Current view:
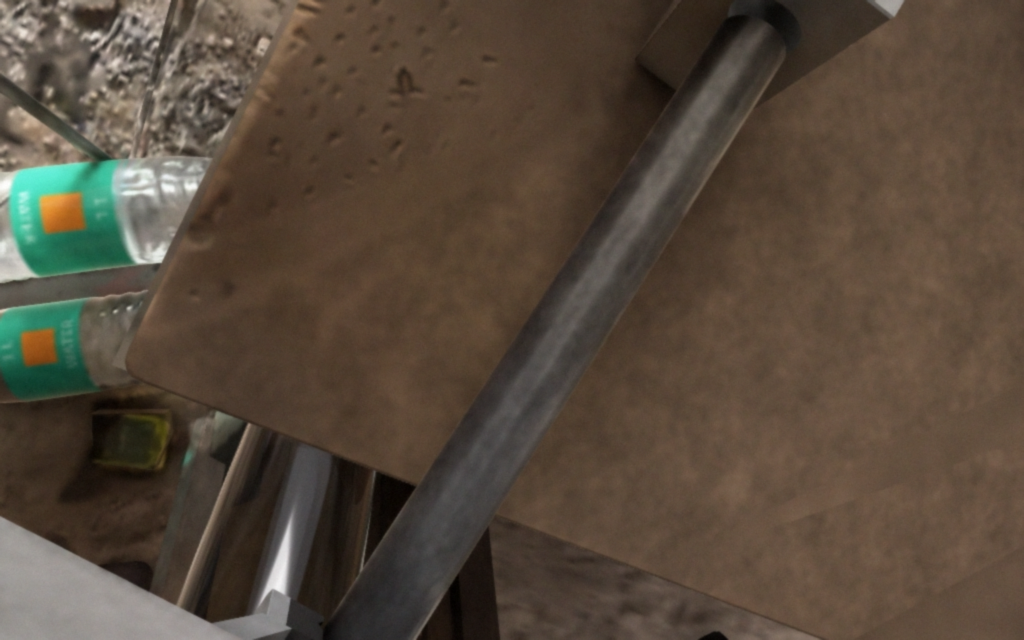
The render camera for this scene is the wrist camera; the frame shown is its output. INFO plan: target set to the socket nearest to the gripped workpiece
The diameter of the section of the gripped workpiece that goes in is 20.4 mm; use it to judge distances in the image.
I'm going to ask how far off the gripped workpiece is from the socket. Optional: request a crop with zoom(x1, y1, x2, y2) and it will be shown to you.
zoom(500, 0, 810, 310)
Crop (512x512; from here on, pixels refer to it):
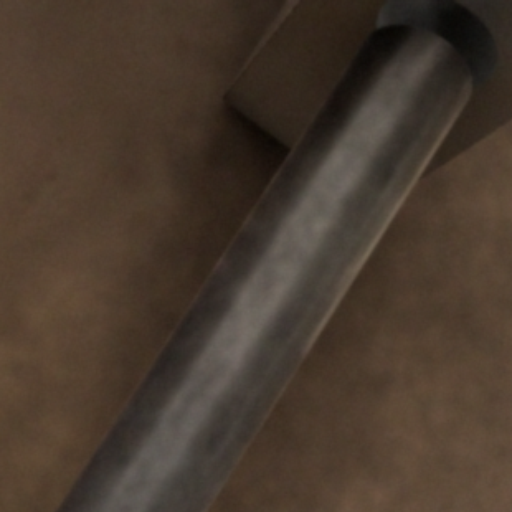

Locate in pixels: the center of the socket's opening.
[435, 42]

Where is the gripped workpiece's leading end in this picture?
[416, 68]

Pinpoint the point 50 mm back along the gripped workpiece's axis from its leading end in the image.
[263, 305]

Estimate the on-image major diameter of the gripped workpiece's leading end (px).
120 px

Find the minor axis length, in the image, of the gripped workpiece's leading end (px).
79 px

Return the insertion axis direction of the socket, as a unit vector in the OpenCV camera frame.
[0.54, -0.84, 0.10]

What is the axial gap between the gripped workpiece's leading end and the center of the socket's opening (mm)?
3.2 mm

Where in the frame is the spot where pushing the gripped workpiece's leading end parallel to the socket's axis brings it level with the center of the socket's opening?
[426, 54]

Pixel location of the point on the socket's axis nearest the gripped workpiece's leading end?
[426, 57]

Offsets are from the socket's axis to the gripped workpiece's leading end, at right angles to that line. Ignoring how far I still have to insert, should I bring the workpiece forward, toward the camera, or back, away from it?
I should bring it forward.

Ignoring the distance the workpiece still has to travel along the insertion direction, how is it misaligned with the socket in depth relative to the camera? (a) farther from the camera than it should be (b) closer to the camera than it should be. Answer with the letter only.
a

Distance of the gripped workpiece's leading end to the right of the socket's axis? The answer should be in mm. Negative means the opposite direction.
-0.3

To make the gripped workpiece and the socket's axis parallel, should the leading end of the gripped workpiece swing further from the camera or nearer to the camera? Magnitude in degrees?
nearer, 1°

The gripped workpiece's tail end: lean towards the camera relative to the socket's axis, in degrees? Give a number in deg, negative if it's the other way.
1
